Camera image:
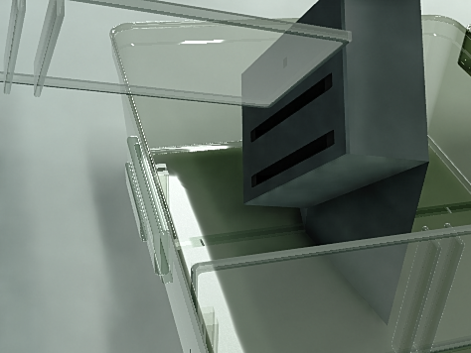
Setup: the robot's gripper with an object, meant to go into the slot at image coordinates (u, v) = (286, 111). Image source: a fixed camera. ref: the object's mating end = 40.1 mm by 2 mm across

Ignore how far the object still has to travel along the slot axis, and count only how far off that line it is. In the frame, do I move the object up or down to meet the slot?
down
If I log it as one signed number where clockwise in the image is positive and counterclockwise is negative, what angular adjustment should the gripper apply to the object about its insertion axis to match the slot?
1.6°
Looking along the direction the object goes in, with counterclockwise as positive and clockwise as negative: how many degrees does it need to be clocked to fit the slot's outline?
-1.6°
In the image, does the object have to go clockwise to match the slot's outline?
Yes.
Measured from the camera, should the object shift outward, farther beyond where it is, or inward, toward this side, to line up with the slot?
Outward
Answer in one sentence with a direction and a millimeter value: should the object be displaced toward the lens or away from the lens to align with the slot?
It should be displaced 19.4 mm away from the lens.
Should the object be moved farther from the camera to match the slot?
Yes
